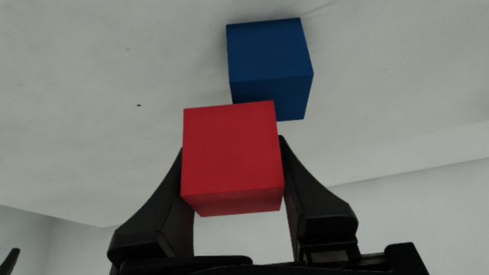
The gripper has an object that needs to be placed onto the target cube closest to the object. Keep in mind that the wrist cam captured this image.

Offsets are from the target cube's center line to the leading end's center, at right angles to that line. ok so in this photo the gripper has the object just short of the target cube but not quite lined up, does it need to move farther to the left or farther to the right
farther to the right
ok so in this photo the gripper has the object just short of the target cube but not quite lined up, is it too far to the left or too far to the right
too far to the left
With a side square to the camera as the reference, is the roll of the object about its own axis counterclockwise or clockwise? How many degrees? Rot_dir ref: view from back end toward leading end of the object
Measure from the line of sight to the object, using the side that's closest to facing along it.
Counterclockwise, 4°
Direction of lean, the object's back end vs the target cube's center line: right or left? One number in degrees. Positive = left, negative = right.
0
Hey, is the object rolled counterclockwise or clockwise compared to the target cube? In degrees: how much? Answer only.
0°
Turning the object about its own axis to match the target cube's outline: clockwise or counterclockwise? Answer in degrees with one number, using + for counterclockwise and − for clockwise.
0
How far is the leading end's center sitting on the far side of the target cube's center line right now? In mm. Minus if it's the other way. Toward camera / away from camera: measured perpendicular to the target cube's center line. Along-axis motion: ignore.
-2.2
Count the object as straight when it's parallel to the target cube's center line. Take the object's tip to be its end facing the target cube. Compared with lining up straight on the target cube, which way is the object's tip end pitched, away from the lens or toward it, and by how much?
Toward the lens, 2°
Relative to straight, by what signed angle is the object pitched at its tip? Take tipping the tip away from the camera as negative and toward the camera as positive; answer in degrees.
+2°
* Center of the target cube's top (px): [270, 103]
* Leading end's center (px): [232, 125]
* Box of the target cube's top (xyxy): [228, 73, 315, 126]
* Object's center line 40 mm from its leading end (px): [236, 187]
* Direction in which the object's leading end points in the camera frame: [-0.07, -0.89, 0.46]
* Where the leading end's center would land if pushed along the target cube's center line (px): [231, 105]
